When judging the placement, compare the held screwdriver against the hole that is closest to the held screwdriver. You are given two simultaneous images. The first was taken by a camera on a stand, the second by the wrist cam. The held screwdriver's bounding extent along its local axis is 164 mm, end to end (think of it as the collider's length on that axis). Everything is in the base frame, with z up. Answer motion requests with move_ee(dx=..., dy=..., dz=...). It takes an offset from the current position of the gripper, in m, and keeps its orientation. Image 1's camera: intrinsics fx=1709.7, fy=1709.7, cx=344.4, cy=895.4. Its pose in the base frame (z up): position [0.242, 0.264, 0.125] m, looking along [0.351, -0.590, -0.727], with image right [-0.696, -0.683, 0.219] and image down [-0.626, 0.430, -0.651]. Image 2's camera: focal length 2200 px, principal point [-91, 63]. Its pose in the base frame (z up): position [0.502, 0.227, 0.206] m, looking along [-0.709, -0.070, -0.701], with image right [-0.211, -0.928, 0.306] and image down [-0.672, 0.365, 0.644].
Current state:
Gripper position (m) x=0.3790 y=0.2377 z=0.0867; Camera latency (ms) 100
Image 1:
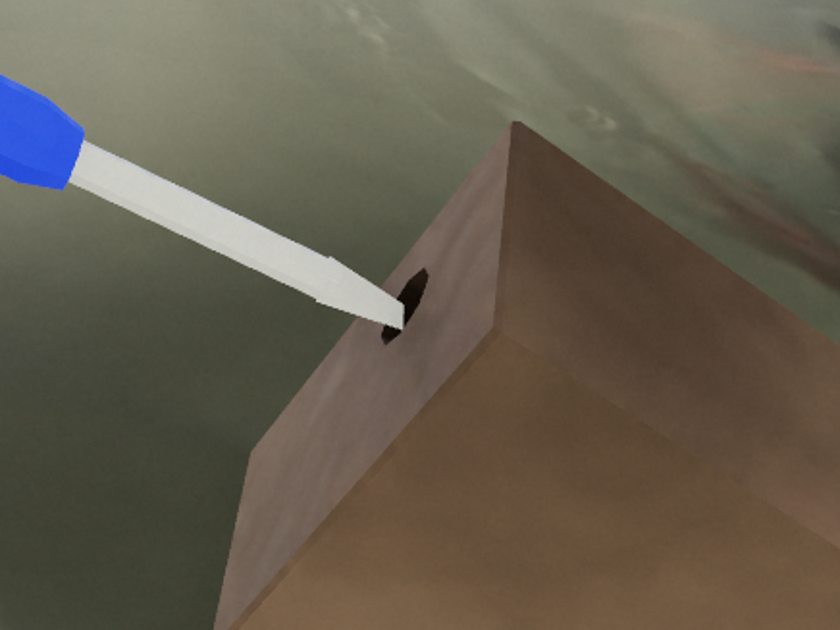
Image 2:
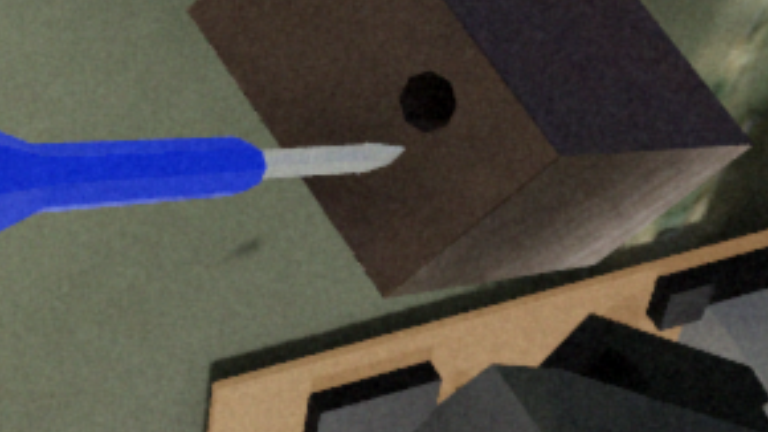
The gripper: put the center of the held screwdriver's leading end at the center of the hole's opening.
move_ee(dx=0.0037, dy=-0.0050, dz=-0.0025)
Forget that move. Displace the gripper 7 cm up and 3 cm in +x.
move_ee(dx=0.0300, dy=0.0000, dz=0.0700)
